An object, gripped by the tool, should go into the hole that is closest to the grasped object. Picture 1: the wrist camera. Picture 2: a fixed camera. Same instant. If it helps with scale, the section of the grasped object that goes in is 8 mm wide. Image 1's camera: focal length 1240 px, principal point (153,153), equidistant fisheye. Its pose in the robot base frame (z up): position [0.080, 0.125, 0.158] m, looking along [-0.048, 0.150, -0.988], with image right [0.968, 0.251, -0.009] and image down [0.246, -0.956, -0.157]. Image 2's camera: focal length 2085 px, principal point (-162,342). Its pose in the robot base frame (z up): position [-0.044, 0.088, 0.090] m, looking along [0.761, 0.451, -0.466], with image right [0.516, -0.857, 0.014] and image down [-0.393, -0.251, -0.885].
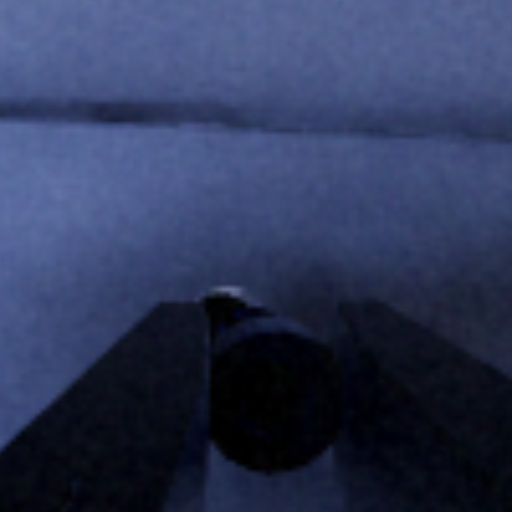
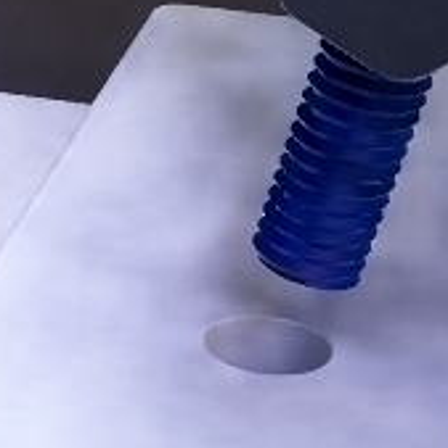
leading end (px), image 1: (250,343)
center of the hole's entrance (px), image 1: (226,327)
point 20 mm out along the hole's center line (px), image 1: (236,324)
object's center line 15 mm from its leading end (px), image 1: (261,371)
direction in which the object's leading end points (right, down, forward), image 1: [0.00, -0.03, 1.00]
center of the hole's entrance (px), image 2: (267,343)
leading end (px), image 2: (304,262)
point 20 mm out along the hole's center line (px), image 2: (300,83)
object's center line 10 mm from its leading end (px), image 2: (348,138)
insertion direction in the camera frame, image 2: [-0.01, 0.88, 0.47]
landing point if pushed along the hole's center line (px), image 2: (295,333)
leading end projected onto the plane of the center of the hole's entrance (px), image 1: (246,343)

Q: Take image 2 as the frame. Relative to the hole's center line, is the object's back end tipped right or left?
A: right

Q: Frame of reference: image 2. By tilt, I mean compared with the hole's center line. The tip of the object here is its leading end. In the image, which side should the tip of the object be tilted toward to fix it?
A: Right

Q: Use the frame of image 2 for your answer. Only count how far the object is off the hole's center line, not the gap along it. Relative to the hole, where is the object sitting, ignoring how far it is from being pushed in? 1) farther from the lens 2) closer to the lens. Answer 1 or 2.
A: 1

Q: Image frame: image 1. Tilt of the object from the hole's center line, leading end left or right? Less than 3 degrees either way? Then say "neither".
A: neither

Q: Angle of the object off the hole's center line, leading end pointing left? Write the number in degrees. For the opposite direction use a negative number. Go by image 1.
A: 0.3

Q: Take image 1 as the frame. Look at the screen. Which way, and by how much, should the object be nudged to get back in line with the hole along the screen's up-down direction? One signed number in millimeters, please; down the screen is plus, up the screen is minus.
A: -1.7 mm

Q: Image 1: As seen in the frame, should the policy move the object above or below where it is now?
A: Above
